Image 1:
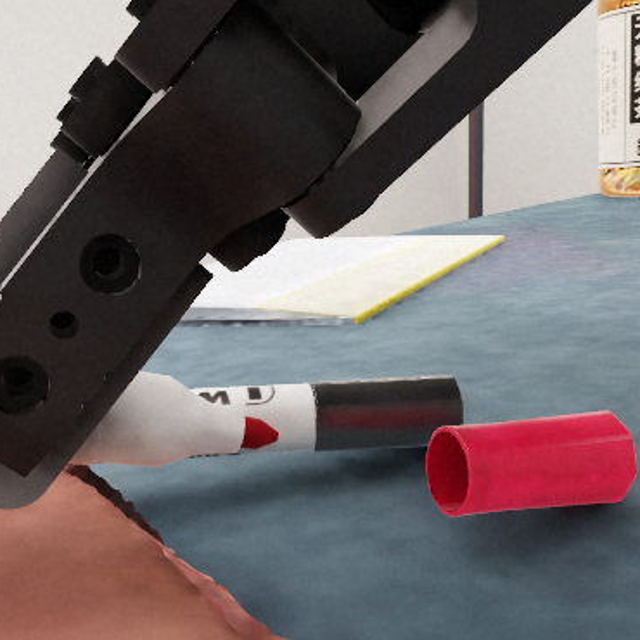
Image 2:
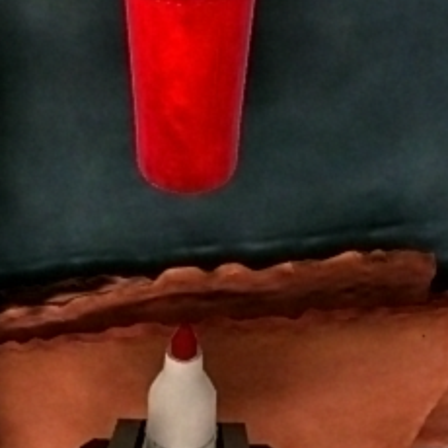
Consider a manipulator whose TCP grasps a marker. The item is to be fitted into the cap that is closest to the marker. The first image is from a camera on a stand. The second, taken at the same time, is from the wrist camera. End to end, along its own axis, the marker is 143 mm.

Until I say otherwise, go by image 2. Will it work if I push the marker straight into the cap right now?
Not yet. Tilt the marker's back end 11° to the far side, pivoting on its leading end. Move the marker 8 mm to the far side. Then guide it straight in.
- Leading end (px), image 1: (276, 436)
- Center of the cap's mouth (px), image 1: (447, 471)
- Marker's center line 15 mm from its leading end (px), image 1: (176, 423)
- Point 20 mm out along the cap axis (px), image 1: (332, 482)
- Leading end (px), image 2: (185, 325)
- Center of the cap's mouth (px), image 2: (187, 162)
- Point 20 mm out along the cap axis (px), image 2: (185, 254)
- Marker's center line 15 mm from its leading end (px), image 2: (182, 387)
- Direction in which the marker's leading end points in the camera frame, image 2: [0.03, -0.75, -0.66]
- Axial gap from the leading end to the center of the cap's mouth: 29 mm
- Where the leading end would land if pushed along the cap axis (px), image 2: (187, 197)
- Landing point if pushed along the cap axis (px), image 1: (451, 423)

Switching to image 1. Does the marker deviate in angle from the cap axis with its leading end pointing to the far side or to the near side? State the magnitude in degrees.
3° to the far side

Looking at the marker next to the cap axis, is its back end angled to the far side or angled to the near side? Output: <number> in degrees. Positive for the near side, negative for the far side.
3
